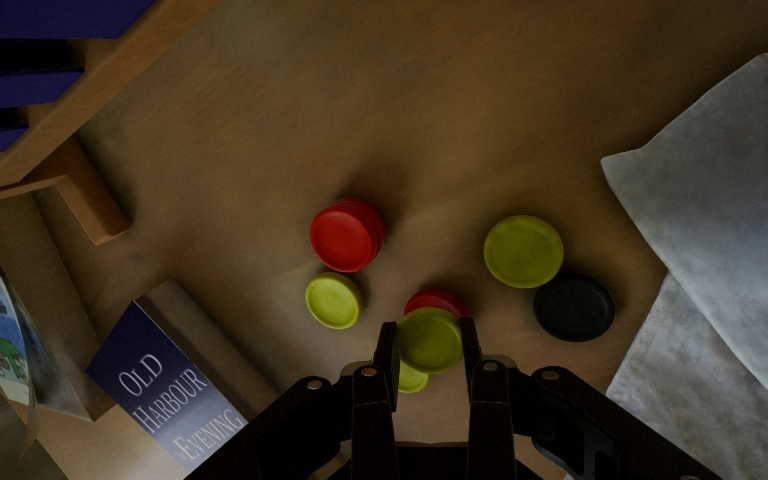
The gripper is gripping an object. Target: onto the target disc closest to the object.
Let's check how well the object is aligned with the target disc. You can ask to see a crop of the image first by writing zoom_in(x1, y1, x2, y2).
zoom_in(370, 260, 500, 390)
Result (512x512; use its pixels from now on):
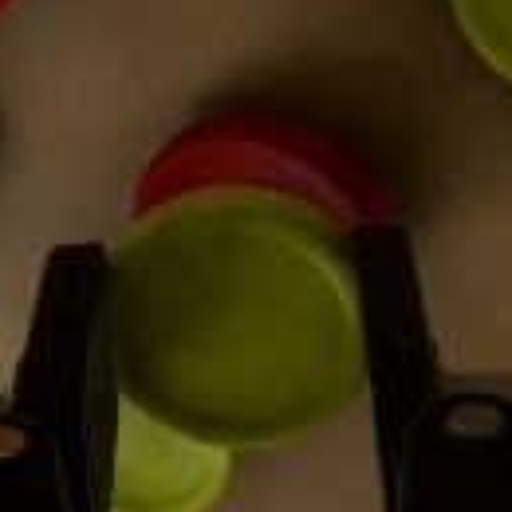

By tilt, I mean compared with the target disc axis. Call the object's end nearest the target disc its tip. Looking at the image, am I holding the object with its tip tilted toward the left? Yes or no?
Yes

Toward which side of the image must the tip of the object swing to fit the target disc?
Right

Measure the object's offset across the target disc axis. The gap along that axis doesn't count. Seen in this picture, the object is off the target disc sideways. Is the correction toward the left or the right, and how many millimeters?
Toward the left, 1 mm

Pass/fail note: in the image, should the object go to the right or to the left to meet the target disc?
To the left

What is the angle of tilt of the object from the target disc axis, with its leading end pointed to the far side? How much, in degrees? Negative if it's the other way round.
10

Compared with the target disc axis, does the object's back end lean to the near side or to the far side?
near side

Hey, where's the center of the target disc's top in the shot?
(254, 246)

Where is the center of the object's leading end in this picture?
(235, 306)

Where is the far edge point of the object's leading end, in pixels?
(189, 416)

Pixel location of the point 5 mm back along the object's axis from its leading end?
(236, 329)

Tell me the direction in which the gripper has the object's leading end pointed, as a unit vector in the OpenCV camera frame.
[0.08, -0.32, 0.94]

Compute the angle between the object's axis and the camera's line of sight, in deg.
31°

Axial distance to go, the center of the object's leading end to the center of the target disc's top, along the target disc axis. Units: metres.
0.012 m

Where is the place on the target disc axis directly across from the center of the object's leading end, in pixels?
(227, 303)

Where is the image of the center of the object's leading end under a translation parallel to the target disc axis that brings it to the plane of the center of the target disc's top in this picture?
(262, 248)
